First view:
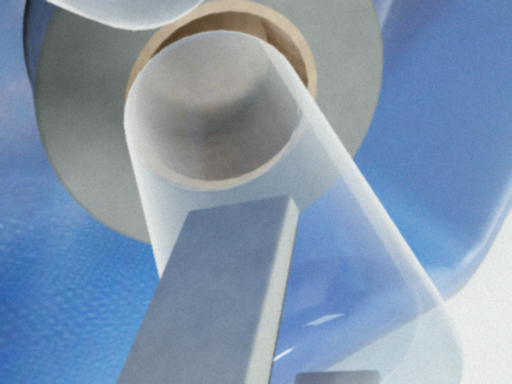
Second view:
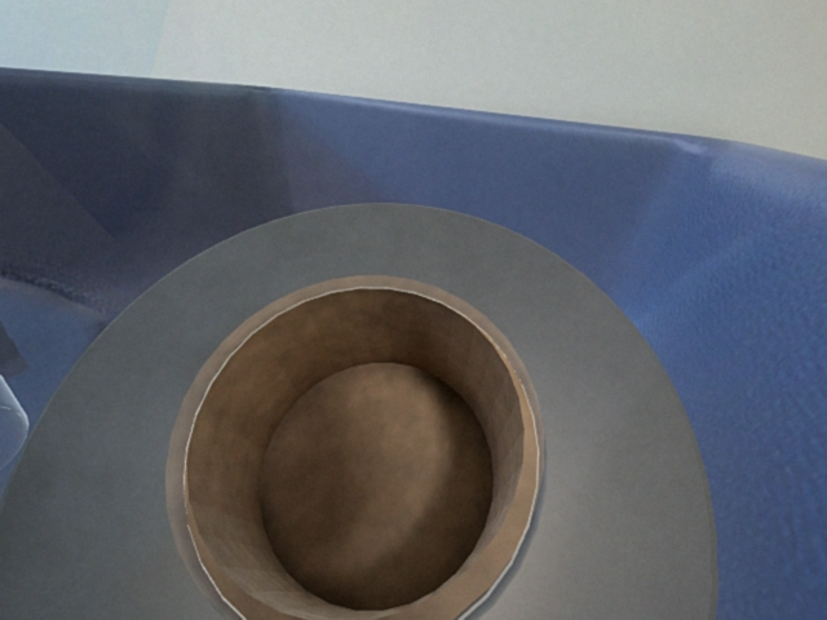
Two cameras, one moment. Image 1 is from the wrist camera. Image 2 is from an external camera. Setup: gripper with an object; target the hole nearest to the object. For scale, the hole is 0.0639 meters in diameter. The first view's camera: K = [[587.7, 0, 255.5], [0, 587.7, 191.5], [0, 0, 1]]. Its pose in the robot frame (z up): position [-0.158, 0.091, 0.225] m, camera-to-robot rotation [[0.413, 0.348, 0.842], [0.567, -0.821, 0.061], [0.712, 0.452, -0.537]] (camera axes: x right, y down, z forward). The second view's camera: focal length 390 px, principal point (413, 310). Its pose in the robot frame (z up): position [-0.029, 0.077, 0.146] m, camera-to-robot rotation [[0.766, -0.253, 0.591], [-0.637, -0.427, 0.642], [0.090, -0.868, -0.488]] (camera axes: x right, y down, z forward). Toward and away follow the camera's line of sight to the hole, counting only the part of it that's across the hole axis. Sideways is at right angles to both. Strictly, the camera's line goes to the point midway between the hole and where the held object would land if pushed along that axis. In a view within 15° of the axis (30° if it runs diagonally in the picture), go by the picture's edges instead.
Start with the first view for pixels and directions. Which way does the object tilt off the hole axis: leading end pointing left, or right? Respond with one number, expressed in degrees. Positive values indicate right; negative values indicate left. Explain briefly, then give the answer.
Leading end at (215, 117)
50 mm back along its center line: (250, 197)
If it were straight, that would be at (268, 188)
The difference has a component of 17.7 px left
At about 3.39 px/mm, that's 17.7 / 3.39 = 5.2 mm
Its rear end leans asin(5.2 / 50) = 6° that way, so its leading end points right
Answer: 6
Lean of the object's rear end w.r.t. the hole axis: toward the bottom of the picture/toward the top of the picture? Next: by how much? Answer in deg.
down, 3°
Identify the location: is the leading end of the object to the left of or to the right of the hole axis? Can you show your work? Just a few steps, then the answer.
Leading end at (215, 117), hole at (226, 102)
Gap along the axis ≈ 5.0 mm
Pushed straight in, it lands at (211, 111)
Its miss has a component of 14.9 px left
Scale that way ≈ 2.71 px/mm
Offset = 14.9 / 2.71 = 5.5 mm
Answer: left
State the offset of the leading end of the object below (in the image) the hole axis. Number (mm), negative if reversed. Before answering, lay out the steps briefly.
Leading end at (215, 117), hole at (226, 102)
Gap along the axis ≈ 5.0 mm
Pushed straight in, it lands at (211, 111)
Its miss has a component of 7.0 px toward the bottom of the picture
Scale that way ≈ 2.59 px/mm
Offset = 7.0 / 2.59 = 2.7 mm
Answer: 2.7
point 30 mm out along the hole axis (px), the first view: (255, 138)
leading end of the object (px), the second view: (365, 433)
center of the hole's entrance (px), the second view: (357, 413)
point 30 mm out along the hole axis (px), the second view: (327, 331)
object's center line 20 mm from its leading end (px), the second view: (352, 401)
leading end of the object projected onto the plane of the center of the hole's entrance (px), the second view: (368, 442)
